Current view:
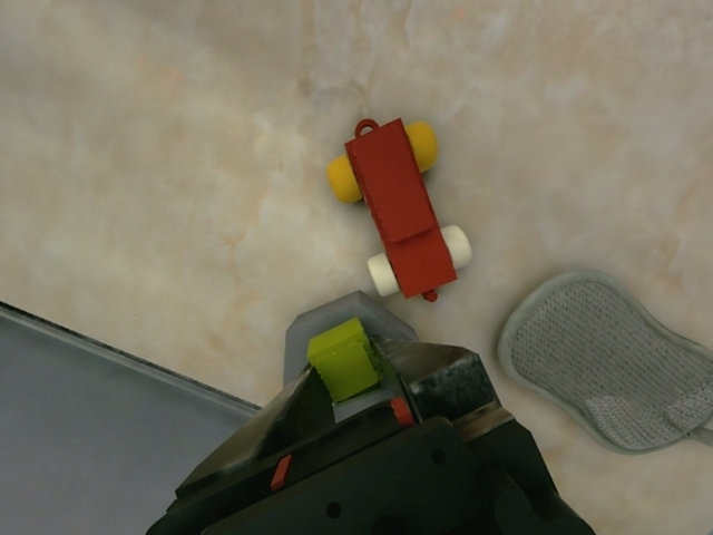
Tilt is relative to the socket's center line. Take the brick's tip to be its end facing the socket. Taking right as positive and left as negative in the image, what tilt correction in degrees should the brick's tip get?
9°
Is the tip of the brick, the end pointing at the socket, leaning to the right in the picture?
No
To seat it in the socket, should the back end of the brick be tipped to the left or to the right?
left
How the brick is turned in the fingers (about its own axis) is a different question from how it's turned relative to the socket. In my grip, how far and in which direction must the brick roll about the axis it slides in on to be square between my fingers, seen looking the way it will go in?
2° clockwise
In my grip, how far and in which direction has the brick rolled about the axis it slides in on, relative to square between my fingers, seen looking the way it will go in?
2° counterclockwise
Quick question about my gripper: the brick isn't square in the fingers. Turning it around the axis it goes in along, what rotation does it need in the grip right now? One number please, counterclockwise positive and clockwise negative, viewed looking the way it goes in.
-2°
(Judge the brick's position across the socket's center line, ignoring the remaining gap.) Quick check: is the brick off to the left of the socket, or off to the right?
It's off to the left.
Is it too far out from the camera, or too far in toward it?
Too far in toward the camera, 21.4 mm.
